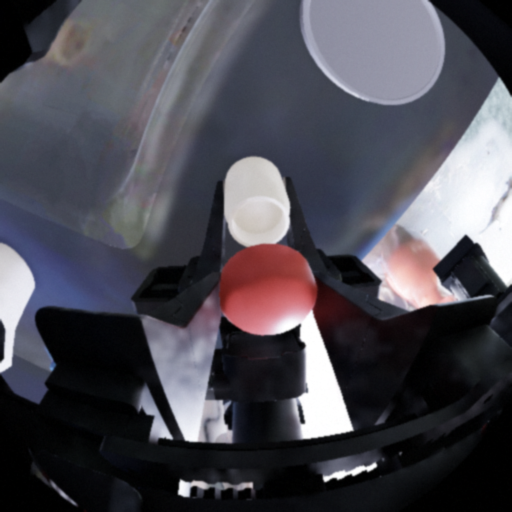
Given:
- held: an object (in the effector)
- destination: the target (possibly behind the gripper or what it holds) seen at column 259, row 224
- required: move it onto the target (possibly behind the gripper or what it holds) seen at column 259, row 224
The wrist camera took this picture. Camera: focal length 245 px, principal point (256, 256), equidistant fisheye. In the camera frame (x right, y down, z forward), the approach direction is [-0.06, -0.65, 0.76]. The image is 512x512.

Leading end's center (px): (266, 282)
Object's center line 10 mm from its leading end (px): (268, 297)
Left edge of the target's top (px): (228, 228)
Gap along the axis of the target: 37 mm
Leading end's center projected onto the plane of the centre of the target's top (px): (260, 235)
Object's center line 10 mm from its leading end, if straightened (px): (268, 299)

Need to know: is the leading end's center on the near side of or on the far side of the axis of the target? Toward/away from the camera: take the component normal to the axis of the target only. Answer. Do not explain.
Far side

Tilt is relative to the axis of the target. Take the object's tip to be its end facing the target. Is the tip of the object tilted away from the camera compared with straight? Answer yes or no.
yes
